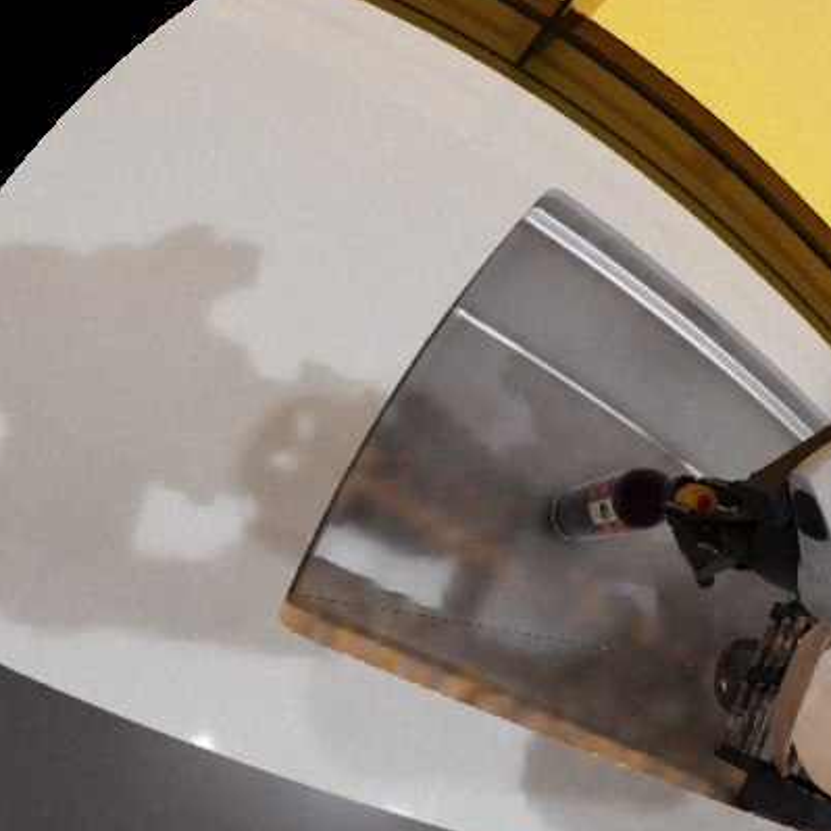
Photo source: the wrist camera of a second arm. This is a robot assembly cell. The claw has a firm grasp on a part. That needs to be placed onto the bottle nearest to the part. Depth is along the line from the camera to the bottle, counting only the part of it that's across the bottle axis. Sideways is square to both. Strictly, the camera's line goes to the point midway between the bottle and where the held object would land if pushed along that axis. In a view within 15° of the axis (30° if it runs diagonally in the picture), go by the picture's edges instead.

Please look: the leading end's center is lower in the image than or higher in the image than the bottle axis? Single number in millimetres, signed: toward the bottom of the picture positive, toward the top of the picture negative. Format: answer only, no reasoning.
+11.8

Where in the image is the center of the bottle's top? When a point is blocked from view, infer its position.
(687, 489)

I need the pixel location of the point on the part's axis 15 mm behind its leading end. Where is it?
(700, 503)

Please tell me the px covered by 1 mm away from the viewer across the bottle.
1.0

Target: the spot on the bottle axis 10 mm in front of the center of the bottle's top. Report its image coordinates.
(694, 488)

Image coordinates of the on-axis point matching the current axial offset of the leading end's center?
(693, 488)
